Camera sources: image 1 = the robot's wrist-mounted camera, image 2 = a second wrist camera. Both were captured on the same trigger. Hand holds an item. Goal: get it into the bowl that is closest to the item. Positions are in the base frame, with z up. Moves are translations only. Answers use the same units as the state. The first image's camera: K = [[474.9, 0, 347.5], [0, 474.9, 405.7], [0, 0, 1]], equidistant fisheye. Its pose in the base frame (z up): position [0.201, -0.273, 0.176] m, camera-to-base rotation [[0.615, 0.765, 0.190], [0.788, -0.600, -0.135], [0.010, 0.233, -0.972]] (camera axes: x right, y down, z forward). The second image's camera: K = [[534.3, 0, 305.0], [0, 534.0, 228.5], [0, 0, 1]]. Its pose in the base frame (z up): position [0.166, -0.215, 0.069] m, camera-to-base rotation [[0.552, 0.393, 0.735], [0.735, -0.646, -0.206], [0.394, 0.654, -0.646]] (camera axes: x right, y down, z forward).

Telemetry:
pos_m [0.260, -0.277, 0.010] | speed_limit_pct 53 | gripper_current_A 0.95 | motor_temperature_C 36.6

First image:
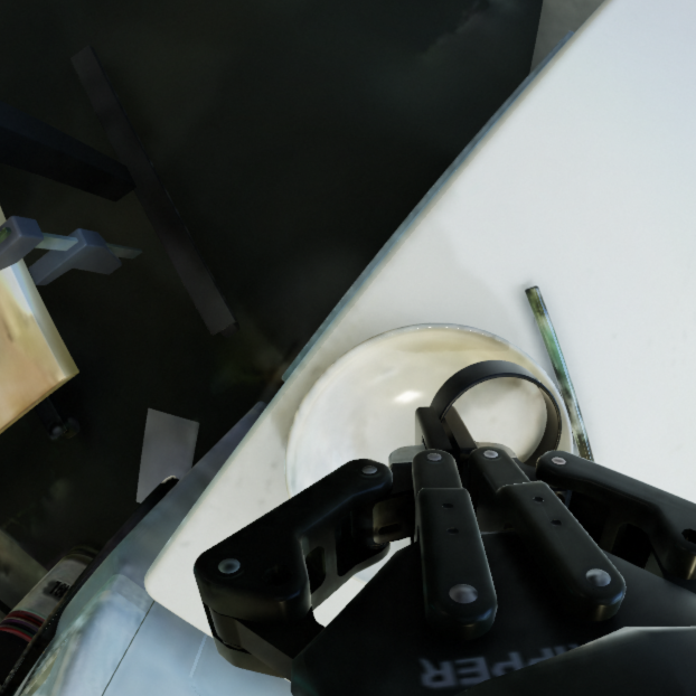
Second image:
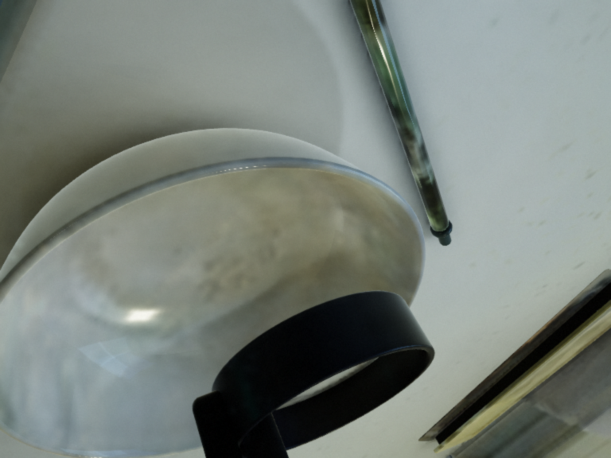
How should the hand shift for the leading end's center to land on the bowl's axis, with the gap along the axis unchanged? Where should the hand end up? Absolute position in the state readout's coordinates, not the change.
[0.279, -0.309, 0.010]
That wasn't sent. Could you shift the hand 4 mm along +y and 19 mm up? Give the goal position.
[0.260, -0.273, 0.029]
